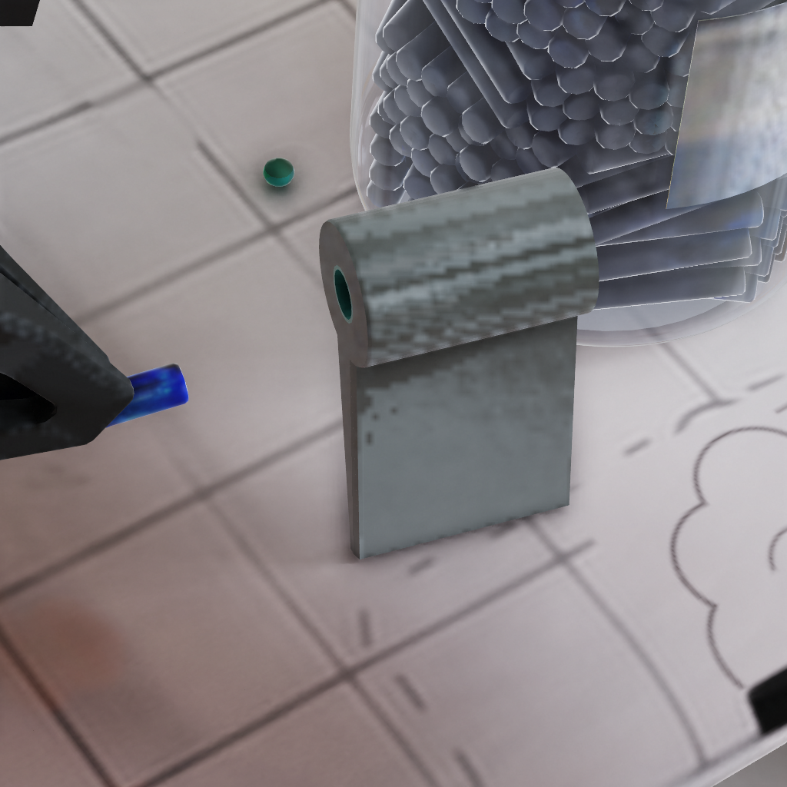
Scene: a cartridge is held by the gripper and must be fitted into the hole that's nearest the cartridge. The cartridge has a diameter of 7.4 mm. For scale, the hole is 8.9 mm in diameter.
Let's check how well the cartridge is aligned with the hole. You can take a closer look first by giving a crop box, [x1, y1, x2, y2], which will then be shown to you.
[10, 160, 400, 550]
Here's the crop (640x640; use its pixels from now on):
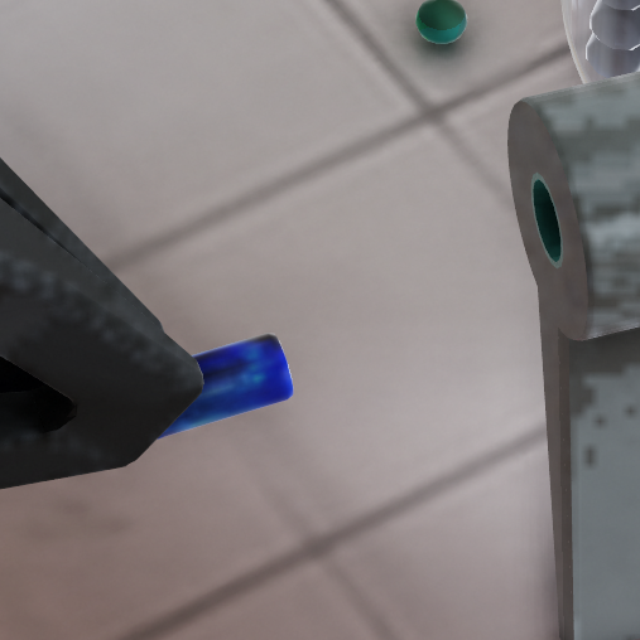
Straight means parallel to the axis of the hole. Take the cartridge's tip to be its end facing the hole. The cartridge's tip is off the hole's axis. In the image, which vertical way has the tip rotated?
Up
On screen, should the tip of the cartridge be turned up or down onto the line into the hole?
down
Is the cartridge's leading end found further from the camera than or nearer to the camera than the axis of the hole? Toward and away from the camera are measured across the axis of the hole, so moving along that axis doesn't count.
Further
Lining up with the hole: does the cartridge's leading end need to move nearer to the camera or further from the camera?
Nearer
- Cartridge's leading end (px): [285, 364]
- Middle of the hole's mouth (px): [547, 220]
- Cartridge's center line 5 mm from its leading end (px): [239, 377]
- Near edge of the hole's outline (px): [557, 217]
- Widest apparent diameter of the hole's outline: 85 px
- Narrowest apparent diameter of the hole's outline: 20 px
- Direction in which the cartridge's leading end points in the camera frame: [0.94, -0.29, 0.16]
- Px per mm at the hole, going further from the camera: 2.2
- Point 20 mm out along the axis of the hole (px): [367, 263]
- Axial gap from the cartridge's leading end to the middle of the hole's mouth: 30.5 mm
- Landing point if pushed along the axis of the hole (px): [558, 298]
